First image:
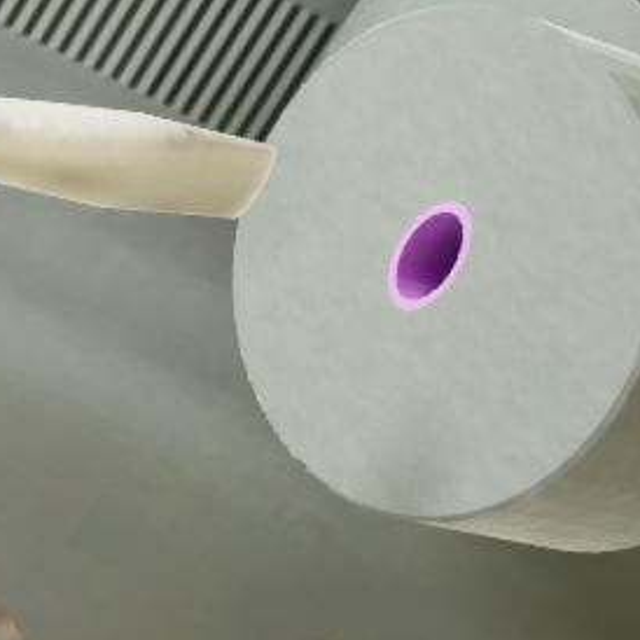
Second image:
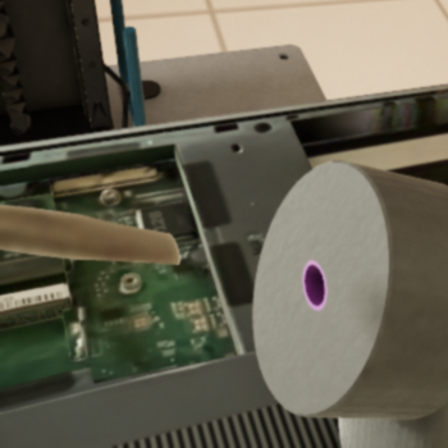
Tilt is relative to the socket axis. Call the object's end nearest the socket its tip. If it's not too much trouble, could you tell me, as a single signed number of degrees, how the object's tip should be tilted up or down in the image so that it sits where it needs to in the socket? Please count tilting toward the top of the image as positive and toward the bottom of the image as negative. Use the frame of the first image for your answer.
-5°
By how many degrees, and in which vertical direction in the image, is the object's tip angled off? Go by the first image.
5° up
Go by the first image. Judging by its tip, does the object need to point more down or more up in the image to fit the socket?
down
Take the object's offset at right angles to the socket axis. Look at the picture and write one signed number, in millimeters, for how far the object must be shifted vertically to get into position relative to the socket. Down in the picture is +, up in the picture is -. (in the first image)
+2.2 mm
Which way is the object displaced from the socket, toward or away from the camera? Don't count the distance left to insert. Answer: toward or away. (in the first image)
toward
